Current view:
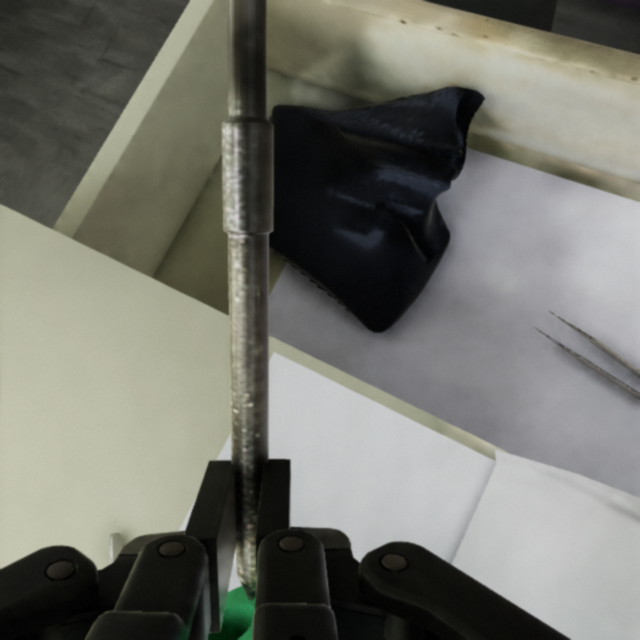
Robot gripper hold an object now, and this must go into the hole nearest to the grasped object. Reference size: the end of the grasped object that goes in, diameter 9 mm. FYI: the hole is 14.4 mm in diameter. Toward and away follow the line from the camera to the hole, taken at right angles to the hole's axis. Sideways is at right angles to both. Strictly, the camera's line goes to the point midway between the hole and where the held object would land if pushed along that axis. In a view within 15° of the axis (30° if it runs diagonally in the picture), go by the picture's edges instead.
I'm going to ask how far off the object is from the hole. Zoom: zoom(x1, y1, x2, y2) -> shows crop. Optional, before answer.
zoom(160, 430, 370, 640)
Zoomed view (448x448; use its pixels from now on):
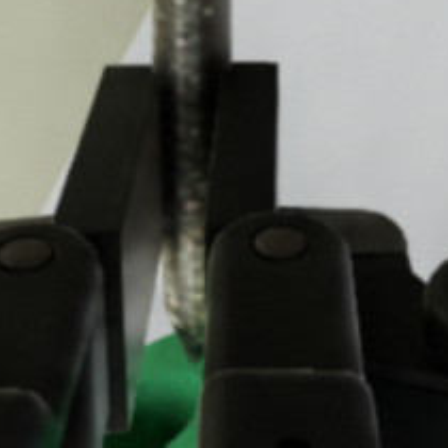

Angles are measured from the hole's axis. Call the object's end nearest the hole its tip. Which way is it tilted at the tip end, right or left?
left

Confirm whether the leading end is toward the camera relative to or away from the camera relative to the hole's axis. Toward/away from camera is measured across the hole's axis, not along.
away

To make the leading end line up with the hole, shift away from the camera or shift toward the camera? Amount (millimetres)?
2.2 mm toward

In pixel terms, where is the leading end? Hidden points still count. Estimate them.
(194, 361)

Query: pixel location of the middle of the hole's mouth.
(149, 416)

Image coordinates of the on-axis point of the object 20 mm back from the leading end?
(193, 215)

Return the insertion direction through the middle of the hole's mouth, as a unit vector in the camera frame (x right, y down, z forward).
[0.42, 0.88, 0.22]

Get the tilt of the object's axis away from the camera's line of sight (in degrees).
53

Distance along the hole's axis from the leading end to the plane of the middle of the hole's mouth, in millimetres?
1.1 mm

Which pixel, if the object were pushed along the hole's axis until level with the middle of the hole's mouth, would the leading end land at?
(198, 368)
